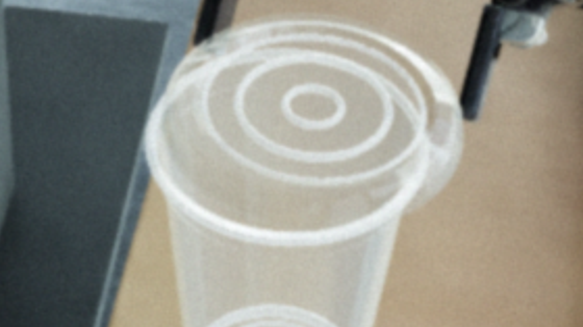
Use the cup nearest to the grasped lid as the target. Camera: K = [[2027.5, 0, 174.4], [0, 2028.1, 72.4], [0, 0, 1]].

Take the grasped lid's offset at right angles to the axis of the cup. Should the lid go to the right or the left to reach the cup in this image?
The left
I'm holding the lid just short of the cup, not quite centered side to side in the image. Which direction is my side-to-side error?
Rightward.
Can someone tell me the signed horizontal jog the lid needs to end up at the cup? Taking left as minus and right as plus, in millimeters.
-7.7 mm
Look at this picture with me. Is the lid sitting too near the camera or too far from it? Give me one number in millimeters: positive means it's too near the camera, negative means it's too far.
+8.0 mm
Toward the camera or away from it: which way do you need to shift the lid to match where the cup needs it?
Away
